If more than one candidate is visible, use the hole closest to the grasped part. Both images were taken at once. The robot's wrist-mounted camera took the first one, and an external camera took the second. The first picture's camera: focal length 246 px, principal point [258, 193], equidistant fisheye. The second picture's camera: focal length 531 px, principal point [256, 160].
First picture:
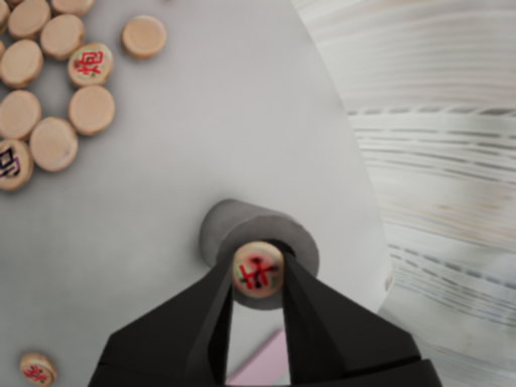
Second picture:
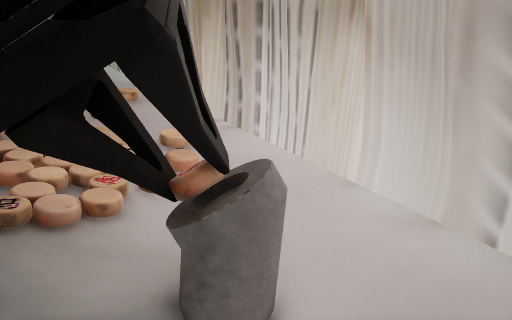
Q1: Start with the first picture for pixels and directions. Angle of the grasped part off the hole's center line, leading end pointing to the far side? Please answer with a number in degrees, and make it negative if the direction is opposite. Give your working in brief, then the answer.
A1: If it were straight, the grasped part would be seen about 23° from end-on
It's seen about 17° from end-on
Its back end leans 23 - 17 = 6° to the near side, so its leading end points to the far side
=> 6

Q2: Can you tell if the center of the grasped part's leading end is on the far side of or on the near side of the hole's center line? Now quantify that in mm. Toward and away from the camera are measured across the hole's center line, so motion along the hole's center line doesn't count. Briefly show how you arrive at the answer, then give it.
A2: The first picture: leading end at [258, 266], hole at [268, 267]
The second picture: leading end at [204, 187], hole at [218, 191]
Let g be the gap along the axis, d the offset away from the first picture's camera, and s the offset to the right in the first picture
s ≈ -5.0 mm
In the first picture it looks -1.1 mm out along the axis: 0.4 g + 0.92 d + 0.05 s = -1.1
In the second picture it looks 4.7 mm out along the axis: 0.97 g - 0.23 d - 0.04 s = 4.7
Solving: g = 4.0 mm, d = -2.7 mm
=> Near side, 2.7 mm

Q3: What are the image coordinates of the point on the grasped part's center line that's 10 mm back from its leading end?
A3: [258, 273]

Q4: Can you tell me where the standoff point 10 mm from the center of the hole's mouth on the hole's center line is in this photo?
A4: [269, 275]

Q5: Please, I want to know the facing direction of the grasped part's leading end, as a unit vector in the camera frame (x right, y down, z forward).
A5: [-0.01, 0.00, 1.00]

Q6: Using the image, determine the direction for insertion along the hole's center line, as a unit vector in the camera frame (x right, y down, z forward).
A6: [-0.03, -0.11, 0.99]

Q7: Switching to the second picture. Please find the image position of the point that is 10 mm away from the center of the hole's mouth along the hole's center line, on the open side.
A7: [207, 172]

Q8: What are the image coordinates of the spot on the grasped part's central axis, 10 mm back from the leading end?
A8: [192, 168]

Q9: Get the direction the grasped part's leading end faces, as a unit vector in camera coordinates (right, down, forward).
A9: [0.50, 0.86, 0.12]

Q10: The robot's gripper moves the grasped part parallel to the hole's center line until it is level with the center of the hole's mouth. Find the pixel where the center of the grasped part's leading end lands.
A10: [208, 194]

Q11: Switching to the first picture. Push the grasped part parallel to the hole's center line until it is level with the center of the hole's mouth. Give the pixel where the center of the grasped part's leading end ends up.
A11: [257, 263]
